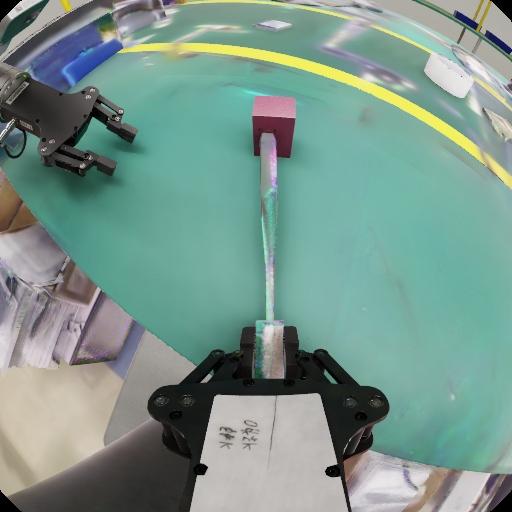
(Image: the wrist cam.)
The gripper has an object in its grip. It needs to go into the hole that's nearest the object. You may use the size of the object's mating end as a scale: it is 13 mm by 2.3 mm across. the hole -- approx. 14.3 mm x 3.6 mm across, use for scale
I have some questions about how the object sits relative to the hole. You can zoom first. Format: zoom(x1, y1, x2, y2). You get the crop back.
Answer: zoom(220, 100, 320, 200)
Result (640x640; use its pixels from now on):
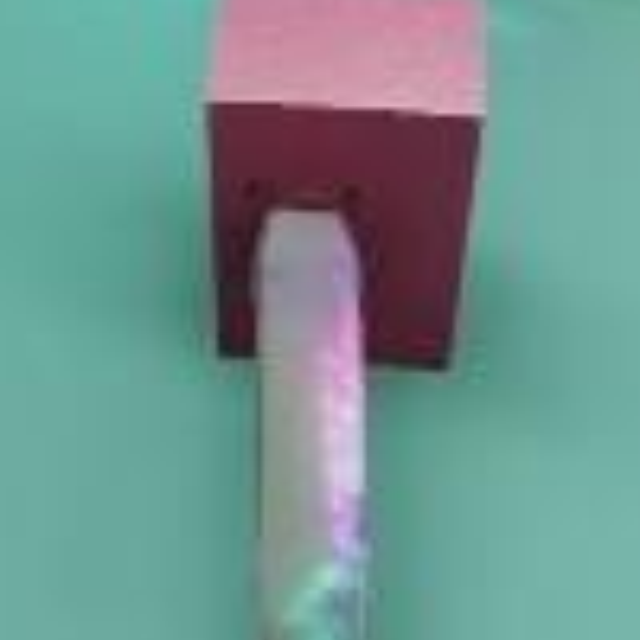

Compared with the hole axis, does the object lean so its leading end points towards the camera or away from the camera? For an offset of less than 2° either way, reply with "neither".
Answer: Towards

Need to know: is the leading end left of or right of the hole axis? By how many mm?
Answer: Right, 0.8 mm

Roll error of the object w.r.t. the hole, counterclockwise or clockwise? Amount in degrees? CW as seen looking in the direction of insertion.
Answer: Clockwise, 7°

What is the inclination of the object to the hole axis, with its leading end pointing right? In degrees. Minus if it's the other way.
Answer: -5

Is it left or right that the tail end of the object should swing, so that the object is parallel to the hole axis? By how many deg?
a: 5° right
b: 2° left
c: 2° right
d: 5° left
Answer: d
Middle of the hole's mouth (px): (300, 193)
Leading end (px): (305, 215)
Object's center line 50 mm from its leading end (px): (312, 542)
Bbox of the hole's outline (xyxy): [244, 180, 357, 206]
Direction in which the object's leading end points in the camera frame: [0.01, -0.97, 0.24]
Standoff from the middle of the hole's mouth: 2.0 mm
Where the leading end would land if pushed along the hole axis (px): (306, 205)
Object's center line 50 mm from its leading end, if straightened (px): (279, 521)
